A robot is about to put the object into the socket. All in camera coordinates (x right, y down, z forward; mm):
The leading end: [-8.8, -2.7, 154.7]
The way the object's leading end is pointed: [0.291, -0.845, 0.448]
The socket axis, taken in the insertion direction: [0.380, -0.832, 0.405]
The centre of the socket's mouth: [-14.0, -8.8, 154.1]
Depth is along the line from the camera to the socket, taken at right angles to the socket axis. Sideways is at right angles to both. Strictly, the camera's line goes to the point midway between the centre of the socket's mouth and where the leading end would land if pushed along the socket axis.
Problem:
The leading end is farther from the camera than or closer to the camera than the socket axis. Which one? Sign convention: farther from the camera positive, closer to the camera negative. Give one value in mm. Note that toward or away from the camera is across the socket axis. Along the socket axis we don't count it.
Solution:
+1.3
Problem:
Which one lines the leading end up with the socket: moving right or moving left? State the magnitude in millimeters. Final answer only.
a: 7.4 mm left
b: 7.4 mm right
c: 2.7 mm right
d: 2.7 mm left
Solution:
a
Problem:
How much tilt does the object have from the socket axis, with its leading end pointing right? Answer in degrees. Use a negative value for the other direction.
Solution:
-5
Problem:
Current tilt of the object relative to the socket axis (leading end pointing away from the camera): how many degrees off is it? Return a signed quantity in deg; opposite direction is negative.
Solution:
+3
